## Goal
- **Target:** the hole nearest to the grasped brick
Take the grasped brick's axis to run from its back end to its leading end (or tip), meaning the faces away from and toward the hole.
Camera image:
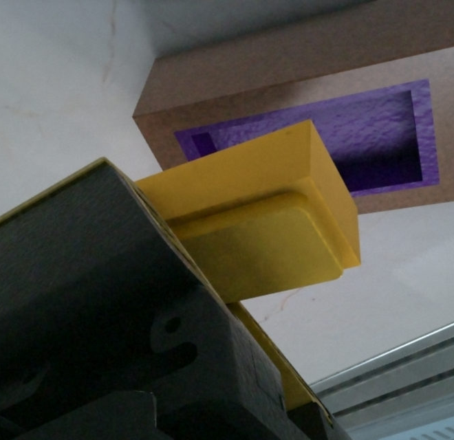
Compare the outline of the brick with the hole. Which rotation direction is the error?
Counterclockwise

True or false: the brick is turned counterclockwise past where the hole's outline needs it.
True

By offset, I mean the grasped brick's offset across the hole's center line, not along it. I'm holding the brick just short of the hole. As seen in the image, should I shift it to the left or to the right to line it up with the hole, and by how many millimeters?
To the right, 23.3 mm

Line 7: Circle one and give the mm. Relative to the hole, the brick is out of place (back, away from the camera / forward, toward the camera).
Forward, toward the camera, 11.1 mm

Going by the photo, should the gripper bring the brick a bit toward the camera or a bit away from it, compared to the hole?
A bit away from the camera, 11.1 mm.
